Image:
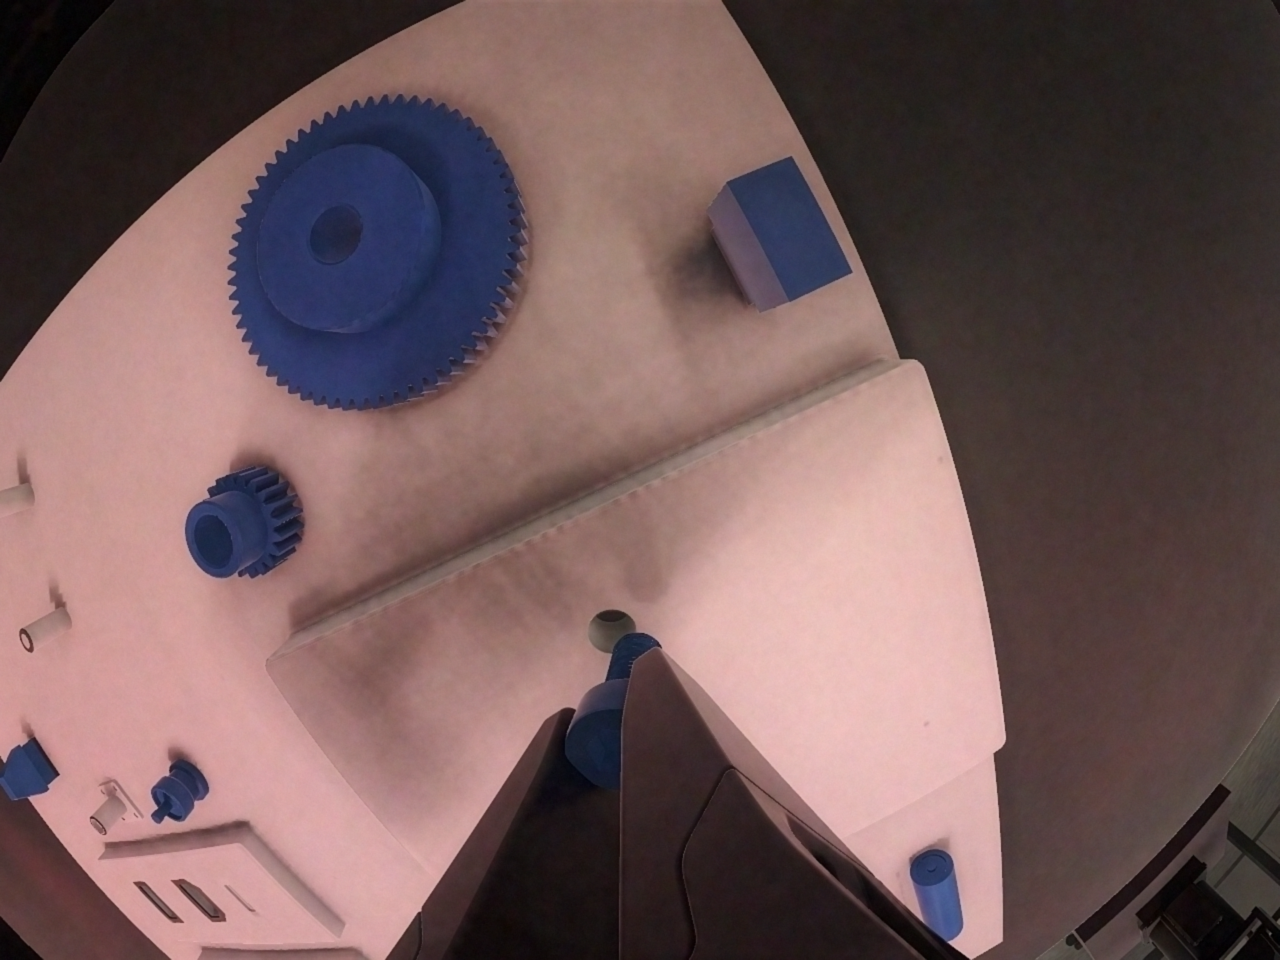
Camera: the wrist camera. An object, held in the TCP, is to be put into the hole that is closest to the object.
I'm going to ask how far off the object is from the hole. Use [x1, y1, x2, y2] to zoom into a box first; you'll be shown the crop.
[560, 560, 710, 710]
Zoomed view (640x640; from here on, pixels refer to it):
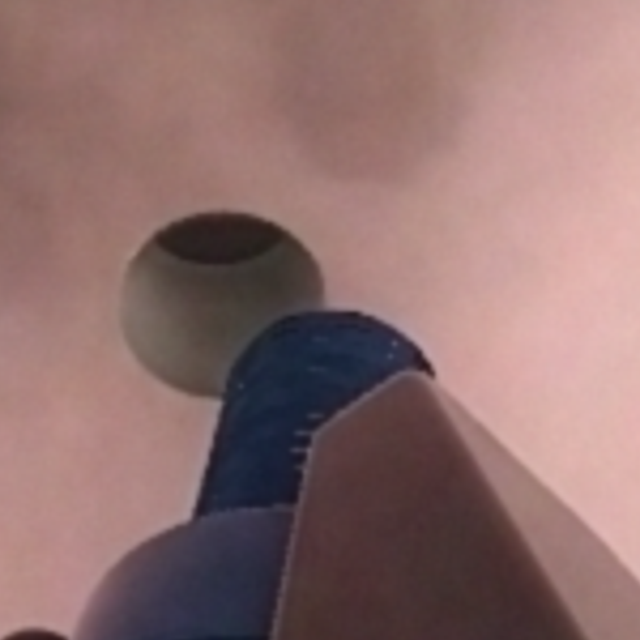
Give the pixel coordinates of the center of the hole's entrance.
[222, 308]
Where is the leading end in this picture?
[334, 400]
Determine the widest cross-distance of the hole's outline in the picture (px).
206 px
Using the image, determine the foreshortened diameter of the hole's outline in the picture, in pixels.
183 px
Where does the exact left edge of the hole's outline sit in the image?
[118, 315]
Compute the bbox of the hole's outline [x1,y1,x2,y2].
[119, 215, 325, 398]
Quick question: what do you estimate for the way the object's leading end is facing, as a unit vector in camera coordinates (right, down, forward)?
[0.08, -0.15, 0.99]
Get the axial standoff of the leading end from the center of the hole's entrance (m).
0.012 m
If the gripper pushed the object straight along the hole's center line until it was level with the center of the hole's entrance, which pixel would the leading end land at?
[317, 272]
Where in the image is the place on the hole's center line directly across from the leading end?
[228, 439]
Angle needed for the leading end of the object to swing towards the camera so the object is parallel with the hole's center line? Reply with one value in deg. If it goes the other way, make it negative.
3
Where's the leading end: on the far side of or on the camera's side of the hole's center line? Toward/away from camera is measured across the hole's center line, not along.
Camera's side
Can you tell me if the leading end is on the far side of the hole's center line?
No
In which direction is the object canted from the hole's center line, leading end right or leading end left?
Right
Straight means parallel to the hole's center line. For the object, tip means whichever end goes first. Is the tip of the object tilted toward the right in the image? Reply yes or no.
yes
